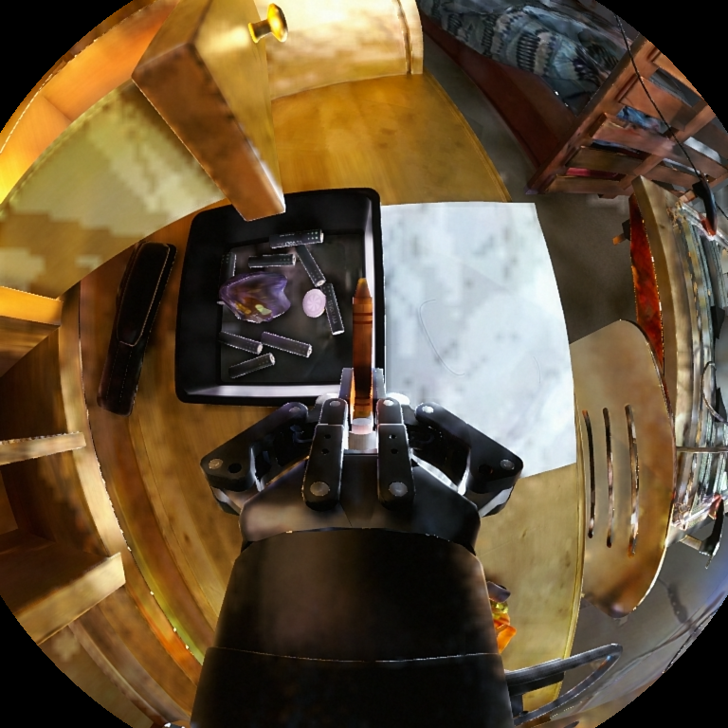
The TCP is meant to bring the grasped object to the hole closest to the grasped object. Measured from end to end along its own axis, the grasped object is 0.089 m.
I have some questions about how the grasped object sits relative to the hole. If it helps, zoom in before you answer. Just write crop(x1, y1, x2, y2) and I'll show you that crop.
crop(310, 350, 410, 450)
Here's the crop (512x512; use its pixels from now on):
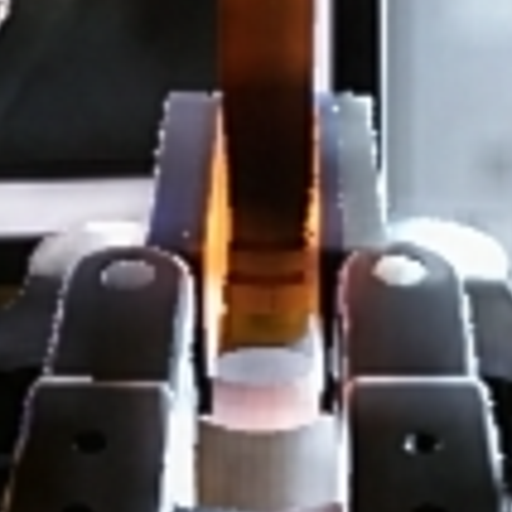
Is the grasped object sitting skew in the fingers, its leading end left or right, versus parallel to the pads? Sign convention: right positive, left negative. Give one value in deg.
-0.3
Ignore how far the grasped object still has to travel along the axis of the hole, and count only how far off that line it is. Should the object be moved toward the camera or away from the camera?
toward the camera
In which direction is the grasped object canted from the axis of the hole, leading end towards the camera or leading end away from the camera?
towards
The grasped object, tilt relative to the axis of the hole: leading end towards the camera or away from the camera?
towards
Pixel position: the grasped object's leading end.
[266, 336]
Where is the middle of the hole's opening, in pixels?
[263, 366]
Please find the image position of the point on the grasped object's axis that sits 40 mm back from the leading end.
[267, 50]
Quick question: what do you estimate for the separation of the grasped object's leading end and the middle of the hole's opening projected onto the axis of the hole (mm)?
2.5 mm
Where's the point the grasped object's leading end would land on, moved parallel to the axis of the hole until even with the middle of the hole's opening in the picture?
[267, 351]
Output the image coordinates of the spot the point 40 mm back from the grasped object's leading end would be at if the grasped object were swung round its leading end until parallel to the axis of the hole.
[261, 63]
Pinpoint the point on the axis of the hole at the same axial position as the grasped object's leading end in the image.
[263, 351]
